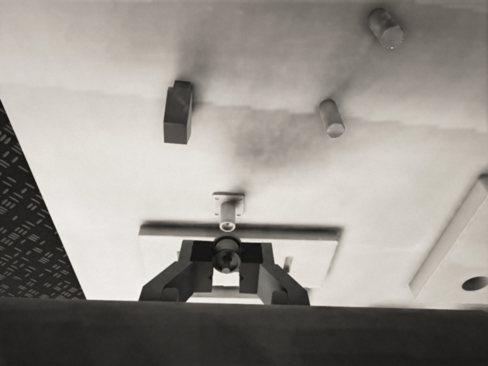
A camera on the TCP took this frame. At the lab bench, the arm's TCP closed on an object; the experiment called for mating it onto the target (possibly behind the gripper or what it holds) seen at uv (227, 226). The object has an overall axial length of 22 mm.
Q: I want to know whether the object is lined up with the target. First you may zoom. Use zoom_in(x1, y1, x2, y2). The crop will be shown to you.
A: zoom_in(190, 220, 290, 320)
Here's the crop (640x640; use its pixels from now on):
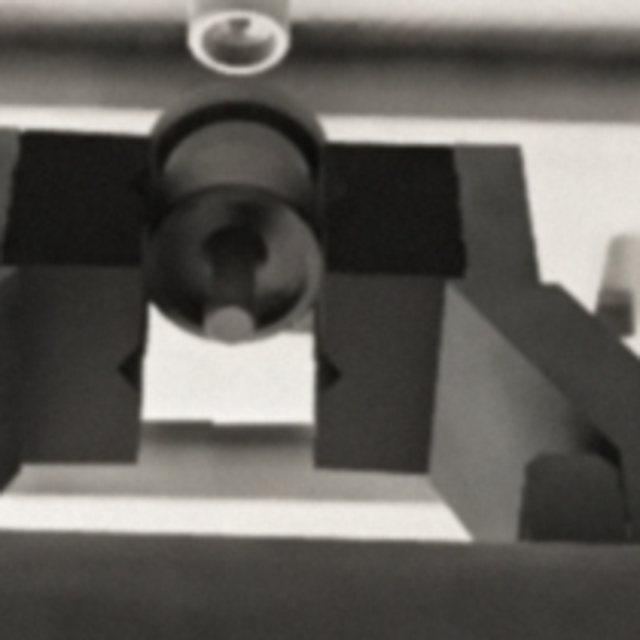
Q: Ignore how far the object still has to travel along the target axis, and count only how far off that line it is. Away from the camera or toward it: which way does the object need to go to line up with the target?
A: away
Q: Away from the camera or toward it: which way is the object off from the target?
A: toward
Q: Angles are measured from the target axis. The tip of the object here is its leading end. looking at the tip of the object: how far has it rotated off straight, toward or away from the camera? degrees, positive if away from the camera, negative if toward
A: +22°
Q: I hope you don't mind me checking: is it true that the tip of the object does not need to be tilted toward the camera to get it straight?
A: No
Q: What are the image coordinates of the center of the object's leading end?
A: (237, 160)
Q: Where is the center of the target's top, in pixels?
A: (238, 42)
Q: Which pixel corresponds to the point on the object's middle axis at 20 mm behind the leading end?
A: (231, 308)
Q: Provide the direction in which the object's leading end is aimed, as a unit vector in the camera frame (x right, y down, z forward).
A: [-0.02, -0.35, 0.94]
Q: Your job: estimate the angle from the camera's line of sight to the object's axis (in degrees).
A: 30 degrees
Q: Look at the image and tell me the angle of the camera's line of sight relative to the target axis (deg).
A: 49 degrees
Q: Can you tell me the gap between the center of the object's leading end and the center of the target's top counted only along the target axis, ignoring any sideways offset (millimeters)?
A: 13.2 mm
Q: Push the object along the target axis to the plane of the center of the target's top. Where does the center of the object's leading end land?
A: (241, 30)
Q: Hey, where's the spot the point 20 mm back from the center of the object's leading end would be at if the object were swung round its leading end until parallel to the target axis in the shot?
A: (231, 385)
